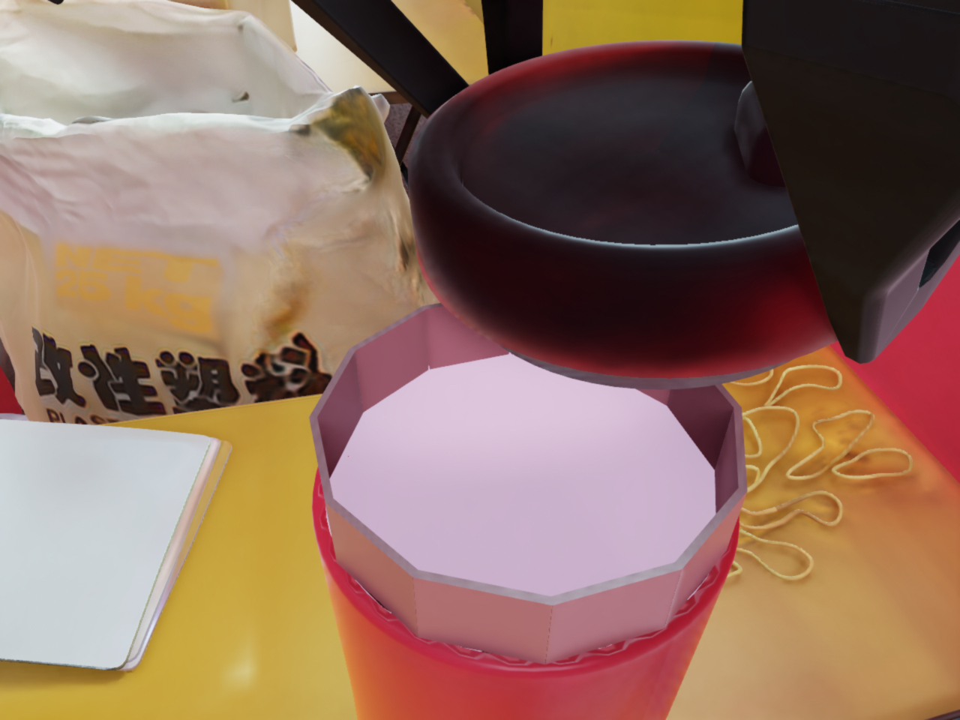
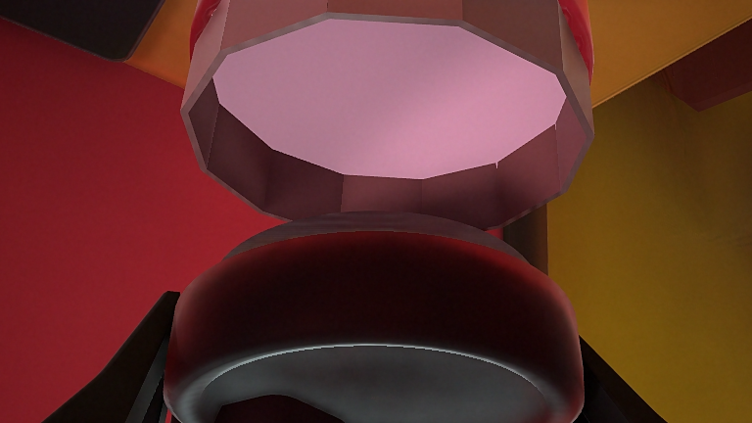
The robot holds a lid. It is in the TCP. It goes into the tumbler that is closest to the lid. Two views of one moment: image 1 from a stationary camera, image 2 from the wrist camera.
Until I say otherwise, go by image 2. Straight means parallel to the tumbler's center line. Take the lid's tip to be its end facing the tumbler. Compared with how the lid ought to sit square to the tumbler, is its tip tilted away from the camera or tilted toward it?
Away from the camera

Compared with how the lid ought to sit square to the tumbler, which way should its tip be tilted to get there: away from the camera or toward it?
Toward it

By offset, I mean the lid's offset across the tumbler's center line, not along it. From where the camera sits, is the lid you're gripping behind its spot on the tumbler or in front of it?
Behind
